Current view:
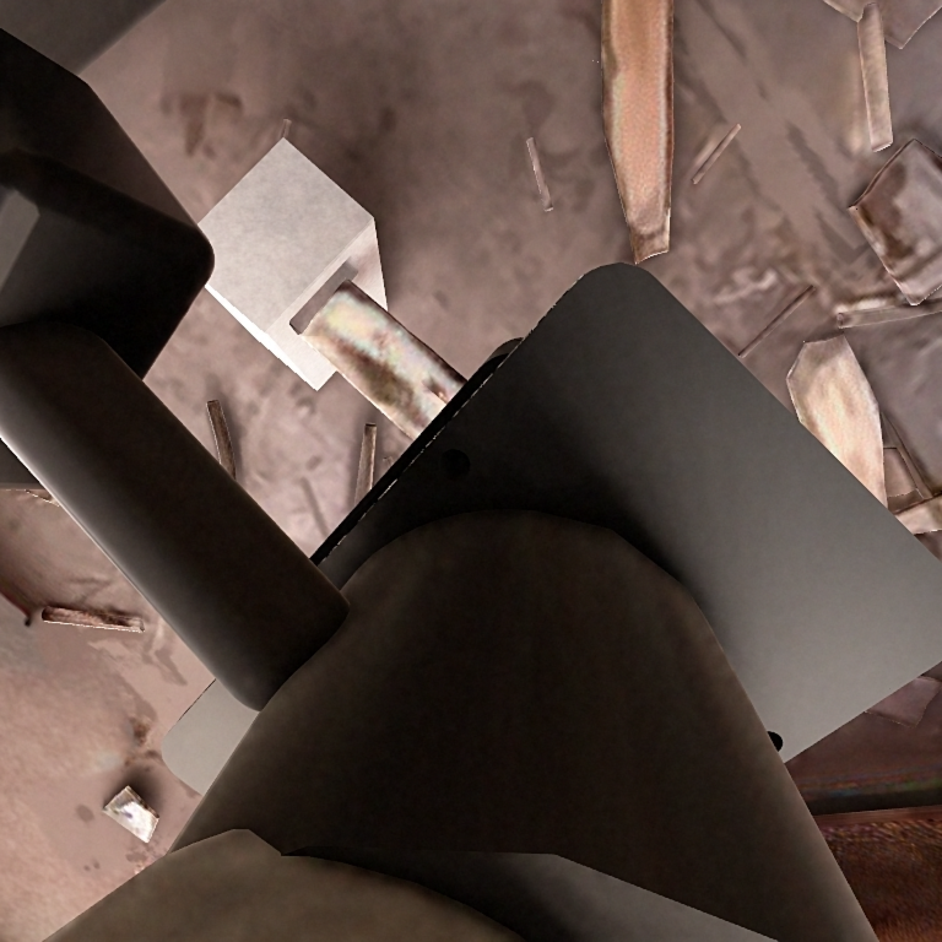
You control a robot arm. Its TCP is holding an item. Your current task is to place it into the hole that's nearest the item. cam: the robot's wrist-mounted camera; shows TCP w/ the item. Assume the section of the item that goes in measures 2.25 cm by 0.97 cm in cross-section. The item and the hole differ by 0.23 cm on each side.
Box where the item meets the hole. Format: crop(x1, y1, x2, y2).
crop(260, 250, 490, 480)
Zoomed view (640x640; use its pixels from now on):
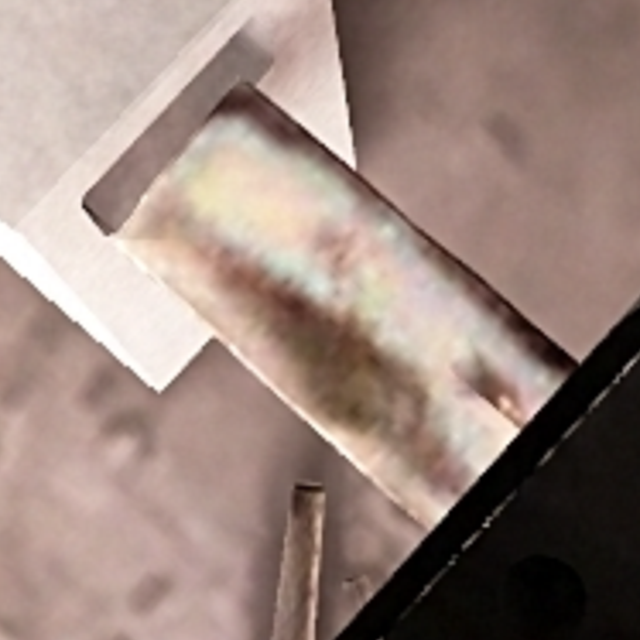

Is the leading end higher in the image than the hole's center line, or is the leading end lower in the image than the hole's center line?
lower

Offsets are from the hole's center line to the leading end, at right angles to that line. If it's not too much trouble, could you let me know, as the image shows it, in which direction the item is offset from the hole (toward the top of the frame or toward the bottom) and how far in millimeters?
Toward the bottom of the frame, 3.0 mm

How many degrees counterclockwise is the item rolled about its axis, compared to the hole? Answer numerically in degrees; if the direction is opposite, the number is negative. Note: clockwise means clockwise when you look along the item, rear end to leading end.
4

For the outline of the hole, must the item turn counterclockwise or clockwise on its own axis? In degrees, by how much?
4° clockwise

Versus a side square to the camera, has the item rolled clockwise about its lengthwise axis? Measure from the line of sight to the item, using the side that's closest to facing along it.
yes

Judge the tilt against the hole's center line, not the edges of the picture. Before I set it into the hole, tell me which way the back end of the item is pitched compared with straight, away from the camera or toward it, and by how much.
Away from the camera by 3°

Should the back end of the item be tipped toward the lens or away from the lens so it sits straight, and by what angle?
Toward the lens, 3°

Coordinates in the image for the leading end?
(178, 160)

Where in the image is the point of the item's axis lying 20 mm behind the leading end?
(327, 289)

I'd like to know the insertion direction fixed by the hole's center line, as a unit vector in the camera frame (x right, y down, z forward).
[-0.75, -0.66, -0.04]

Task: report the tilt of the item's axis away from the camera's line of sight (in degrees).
74

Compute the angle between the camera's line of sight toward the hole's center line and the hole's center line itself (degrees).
70

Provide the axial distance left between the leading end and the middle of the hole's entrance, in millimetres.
1.9

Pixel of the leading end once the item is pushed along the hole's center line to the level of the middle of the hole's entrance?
(164, 148)

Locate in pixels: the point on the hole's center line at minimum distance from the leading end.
(197, 139)

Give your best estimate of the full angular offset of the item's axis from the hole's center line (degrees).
3
